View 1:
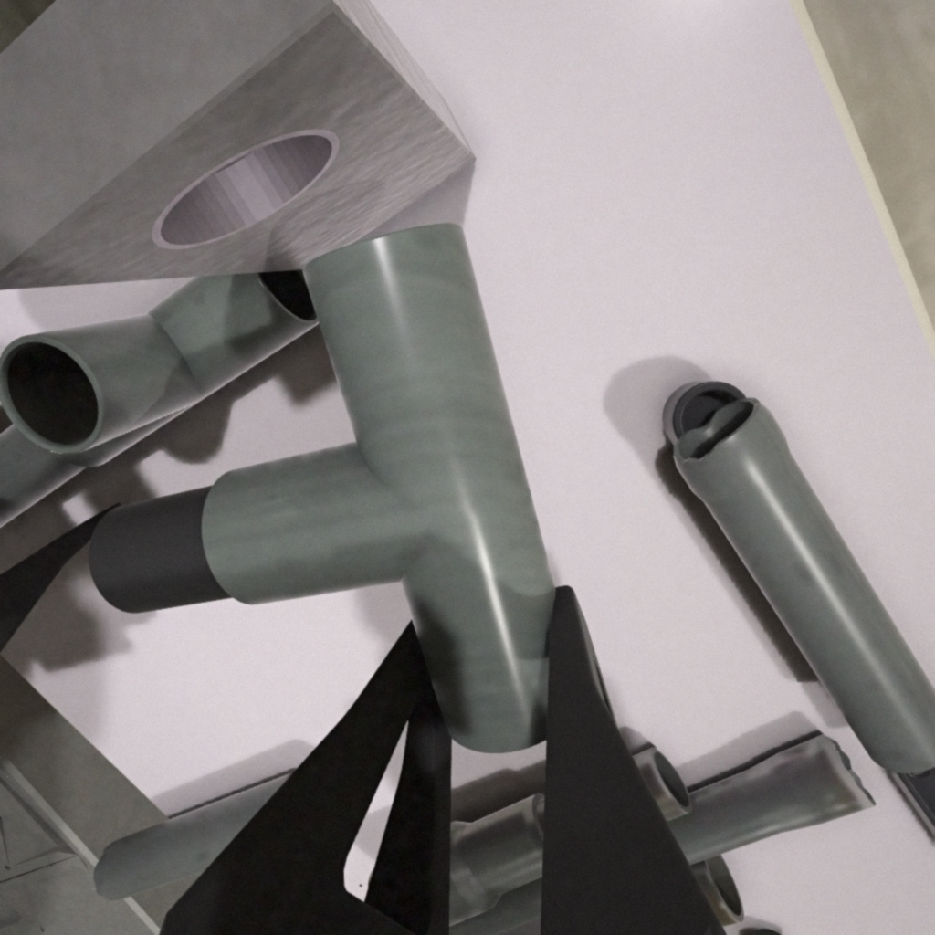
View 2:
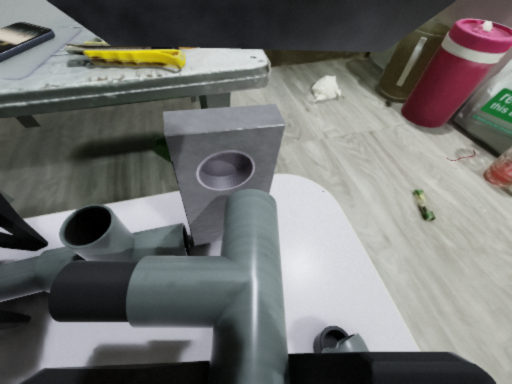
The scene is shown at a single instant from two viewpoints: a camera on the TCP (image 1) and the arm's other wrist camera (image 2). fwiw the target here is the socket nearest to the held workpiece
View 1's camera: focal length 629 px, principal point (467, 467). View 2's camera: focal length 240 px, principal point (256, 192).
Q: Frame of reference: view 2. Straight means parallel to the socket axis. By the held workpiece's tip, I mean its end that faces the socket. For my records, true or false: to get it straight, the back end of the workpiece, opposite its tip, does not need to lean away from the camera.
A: False
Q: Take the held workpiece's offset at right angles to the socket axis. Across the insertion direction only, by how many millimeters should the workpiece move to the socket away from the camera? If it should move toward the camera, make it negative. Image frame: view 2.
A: -16 mm
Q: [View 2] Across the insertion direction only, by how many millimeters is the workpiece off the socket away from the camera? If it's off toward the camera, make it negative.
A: +16 mm
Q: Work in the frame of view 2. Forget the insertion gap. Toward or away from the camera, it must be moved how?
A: Toward the camera
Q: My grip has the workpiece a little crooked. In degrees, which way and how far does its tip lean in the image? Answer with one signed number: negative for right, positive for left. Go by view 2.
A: -14°
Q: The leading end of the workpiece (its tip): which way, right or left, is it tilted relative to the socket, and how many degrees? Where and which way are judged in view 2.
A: Right, 14°
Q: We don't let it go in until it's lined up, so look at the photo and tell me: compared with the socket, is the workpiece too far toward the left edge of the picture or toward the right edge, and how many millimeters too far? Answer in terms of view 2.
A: Toward the right edge, 9 mm
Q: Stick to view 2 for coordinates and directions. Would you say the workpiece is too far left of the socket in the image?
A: No
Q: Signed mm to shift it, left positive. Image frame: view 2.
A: 9 mm
